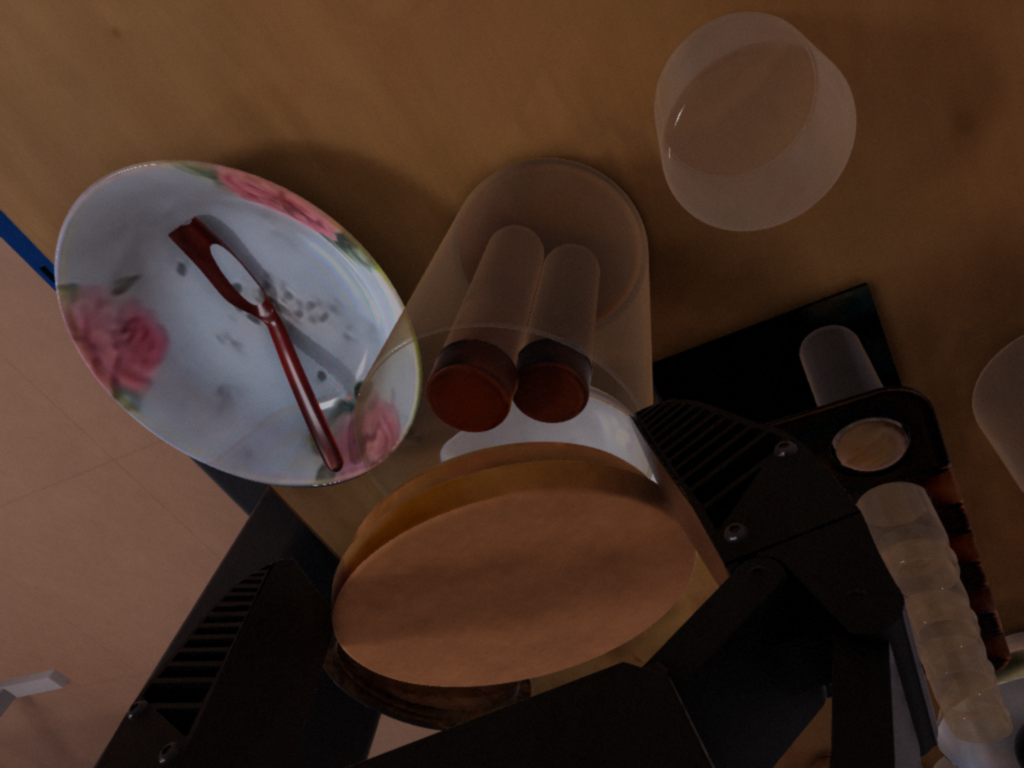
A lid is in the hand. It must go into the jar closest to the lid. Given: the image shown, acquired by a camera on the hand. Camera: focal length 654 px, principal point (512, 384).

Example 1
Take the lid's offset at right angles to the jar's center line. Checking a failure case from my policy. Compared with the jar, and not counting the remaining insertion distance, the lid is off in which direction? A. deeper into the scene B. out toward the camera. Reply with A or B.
A

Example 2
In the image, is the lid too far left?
No

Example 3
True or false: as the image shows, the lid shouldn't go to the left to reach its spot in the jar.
False

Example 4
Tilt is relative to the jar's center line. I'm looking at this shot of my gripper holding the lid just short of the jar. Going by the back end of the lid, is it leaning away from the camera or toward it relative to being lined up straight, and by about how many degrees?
Away from the camera, 4°

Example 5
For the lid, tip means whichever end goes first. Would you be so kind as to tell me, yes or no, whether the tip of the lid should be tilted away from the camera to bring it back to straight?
Yes

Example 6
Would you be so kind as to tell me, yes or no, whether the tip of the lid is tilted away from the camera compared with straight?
No

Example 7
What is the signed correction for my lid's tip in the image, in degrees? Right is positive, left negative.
20°
